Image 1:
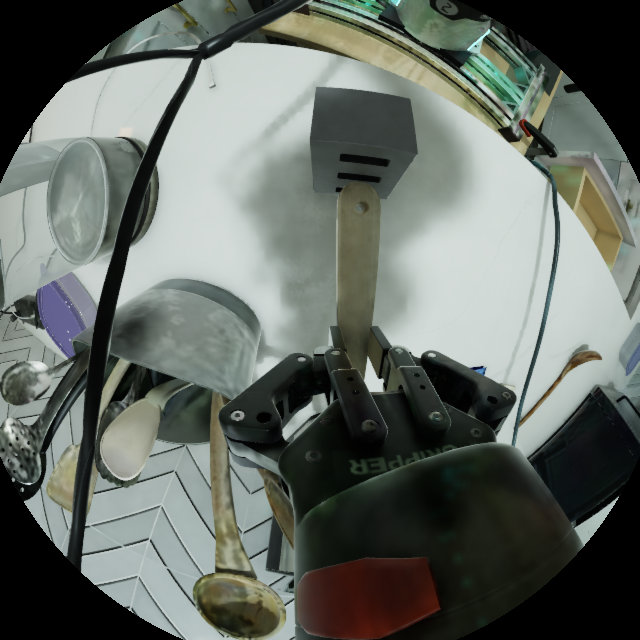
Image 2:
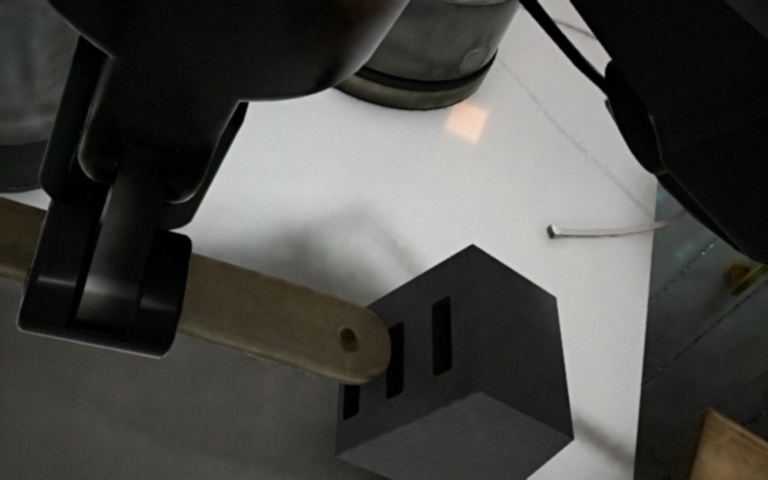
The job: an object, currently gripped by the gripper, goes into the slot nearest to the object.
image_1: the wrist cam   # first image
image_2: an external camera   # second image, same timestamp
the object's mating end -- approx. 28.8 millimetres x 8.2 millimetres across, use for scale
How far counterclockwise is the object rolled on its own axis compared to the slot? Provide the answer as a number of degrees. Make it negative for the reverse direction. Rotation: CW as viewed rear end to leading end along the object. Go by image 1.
-4
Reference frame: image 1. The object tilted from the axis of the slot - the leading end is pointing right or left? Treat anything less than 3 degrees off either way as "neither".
neither
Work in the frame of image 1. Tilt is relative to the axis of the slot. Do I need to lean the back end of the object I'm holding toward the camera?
Yes.
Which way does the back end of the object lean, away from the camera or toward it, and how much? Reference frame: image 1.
Away from the camera, 11 degrees.
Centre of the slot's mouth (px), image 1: (359, 177)
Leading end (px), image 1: (359, 183)
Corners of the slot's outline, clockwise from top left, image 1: (337, 172), (382, 177), (379, 183), (337, 178)
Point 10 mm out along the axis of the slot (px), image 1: (359, 190)
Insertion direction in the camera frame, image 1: [0.06, -0.99, -0.09]
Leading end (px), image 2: (386, 354)
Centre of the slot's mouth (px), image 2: (395, 359)
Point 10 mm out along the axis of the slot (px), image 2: (374, 349)
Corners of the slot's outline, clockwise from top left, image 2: (387, 329), (404, 320), (403, 392), (385, 400)
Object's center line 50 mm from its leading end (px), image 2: (259, 315)
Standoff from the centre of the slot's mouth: 4.6 mm
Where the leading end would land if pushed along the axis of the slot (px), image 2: (395, 358)
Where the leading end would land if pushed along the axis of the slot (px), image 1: (359, 177)
